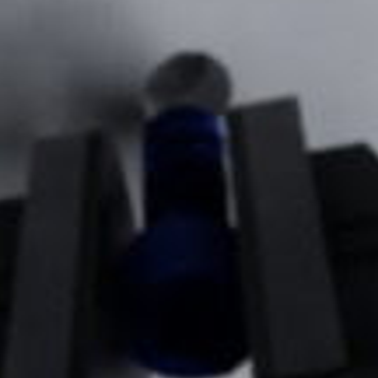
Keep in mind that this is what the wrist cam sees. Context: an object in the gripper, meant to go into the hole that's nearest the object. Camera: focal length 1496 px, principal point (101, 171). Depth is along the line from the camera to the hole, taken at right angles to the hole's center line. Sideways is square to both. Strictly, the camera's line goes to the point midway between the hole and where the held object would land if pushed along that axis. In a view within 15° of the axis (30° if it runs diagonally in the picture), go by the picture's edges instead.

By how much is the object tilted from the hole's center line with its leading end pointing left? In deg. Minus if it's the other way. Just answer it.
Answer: -15
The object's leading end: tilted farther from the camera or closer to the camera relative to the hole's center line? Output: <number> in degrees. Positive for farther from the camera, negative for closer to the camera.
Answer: -5
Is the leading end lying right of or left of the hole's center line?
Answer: Left
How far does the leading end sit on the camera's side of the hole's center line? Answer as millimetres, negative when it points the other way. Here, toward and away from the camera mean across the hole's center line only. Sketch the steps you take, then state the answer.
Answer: Leading end at (183, 137), hole at (187, 94)
Gap along the axis ≈ 4.2 mm
Pushed straight in, it lands at (174, 121)
Its miss has a component of 16.9 px farther from the camera
Scale that way ≈ 8.78 px/mm
Offset = 16.9 / 8.78 = 1.9 mm
Answer: -1.9
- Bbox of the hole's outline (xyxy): [145, 52, 230, 134]
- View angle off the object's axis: 35 deg
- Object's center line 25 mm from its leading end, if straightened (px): (247, 257)
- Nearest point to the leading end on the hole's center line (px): (197, 110)
